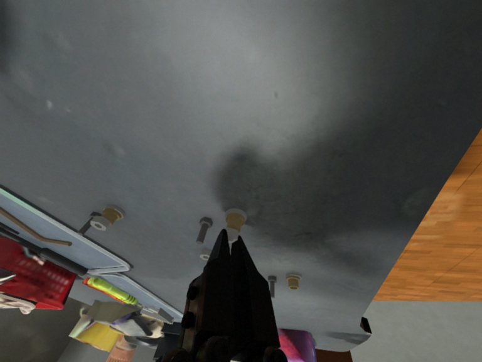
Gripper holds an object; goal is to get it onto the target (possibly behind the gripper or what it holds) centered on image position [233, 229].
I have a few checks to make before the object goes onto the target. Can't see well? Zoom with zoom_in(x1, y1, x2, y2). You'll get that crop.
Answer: zoom_in(190, 190, 290, 290)
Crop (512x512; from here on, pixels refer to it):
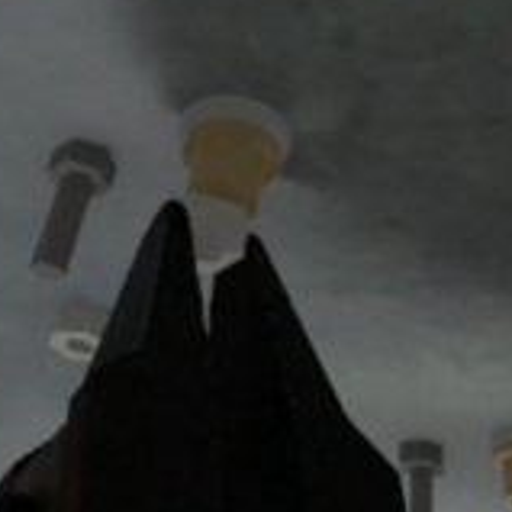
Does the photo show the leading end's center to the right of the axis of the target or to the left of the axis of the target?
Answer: Left
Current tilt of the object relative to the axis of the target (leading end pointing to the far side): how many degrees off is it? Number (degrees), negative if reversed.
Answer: -6
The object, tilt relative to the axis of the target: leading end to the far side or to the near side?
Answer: Near side
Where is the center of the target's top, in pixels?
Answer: x=221, y=203
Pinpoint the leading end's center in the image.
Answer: x=207, y=217
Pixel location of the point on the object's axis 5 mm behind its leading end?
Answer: x=200, y=252
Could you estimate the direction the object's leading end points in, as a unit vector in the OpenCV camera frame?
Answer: [0.14, -0.72, 0.68]
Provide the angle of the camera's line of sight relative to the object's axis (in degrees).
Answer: 64°
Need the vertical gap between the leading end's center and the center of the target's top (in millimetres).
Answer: 3 mm
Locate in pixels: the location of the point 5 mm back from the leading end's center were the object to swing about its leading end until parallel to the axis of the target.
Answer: x=200, y=251
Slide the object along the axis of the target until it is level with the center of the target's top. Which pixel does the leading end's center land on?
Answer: x=210, y=200
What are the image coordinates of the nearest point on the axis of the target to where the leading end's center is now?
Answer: x=218, y=220
